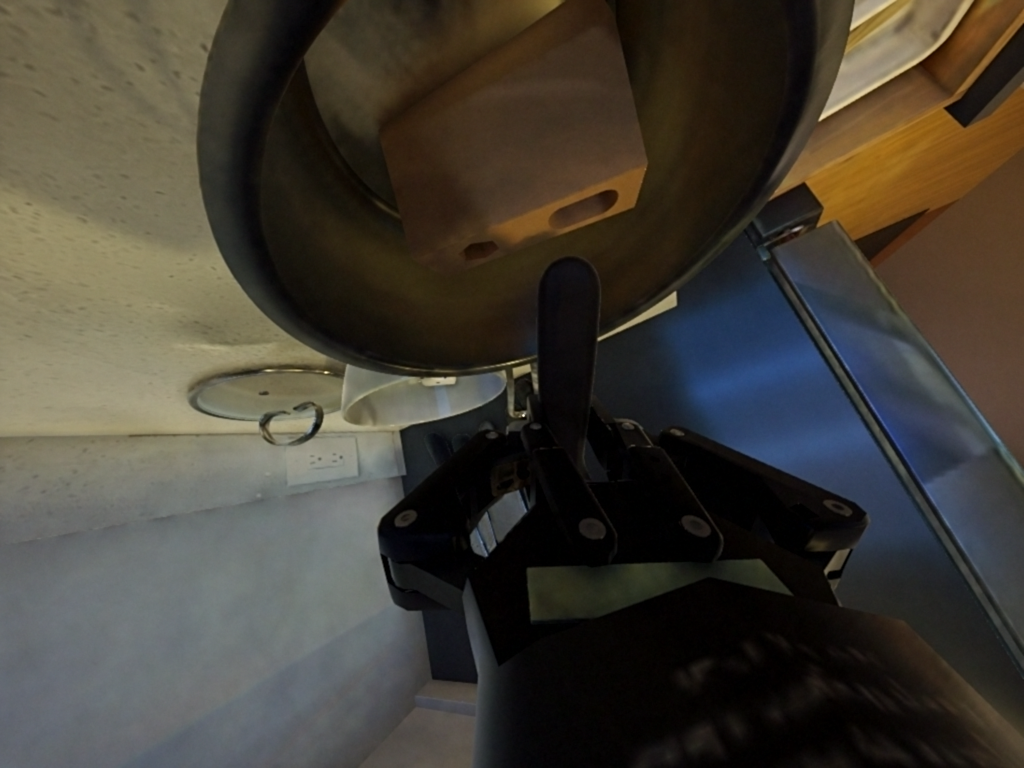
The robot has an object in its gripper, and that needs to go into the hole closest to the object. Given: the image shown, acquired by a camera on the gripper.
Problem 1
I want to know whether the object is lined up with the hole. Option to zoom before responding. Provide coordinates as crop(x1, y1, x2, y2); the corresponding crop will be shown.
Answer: crop(430, 110, 810, 490)
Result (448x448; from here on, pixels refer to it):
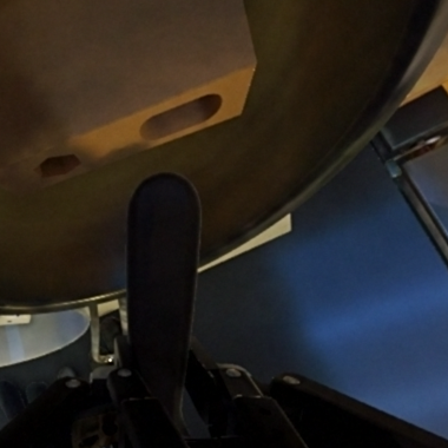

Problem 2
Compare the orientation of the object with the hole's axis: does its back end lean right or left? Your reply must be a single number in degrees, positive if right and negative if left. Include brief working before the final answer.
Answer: Leading end at [164, 171]
50 mm back along its center line: [160, 295]
If it were straight, that would be at [194, 296]
The difference has a component of 35.3 px left
At about 2.46 px/mm, that's 35.3 / 2.46 = 14.3 mm
Its back end leans asin(14.3 / 50) = 17° that way, so its leading end points right
Answer: -17

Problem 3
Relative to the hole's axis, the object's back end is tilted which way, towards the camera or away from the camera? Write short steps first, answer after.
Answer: If it were straight, the object would be seen about 73° from end-on
It's seen about 86° from end-on
Its back end leans 86 - 73 = 13° away from the camera, so its leading end points towards the camera
Answer: away

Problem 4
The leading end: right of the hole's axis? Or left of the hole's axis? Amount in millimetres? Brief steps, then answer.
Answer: Leading end at [164, 171], hole at [179, 119]
Gap along the axis ≈ 16.0 mm
Pushed straight in, it lands at [154, 130]
Its miss has a component of 27.1 px left
Scale that way ≈ 2.8 px/mm
Offset = 27.1 / 2.8 = 9.7 mm
Answer: left, 9.7 mm

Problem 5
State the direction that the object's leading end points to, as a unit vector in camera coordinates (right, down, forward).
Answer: [-0.03, -0.94, -0.33]

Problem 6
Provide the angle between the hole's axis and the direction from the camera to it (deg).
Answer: 67 deg
